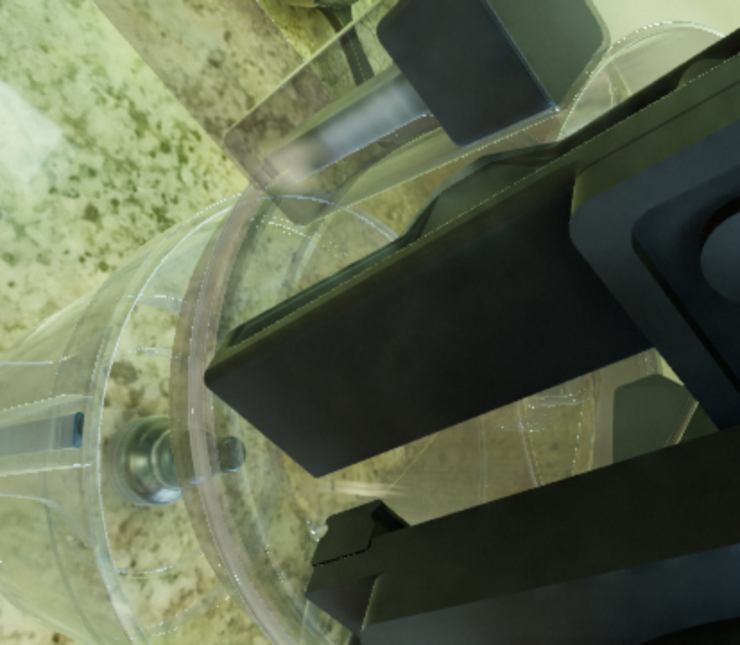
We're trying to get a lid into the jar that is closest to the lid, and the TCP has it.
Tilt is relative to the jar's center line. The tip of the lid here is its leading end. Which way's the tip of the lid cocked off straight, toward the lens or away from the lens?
Away
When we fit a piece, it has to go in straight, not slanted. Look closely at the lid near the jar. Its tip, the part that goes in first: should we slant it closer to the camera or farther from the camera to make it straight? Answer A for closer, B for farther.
A
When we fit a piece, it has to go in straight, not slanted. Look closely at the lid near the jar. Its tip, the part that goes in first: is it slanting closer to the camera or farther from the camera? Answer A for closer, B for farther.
B
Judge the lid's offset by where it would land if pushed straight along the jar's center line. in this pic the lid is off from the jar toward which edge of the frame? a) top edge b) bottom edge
a
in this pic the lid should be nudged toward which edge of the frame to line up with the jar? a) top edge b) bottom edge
b
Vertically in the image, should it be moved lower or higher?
Lower
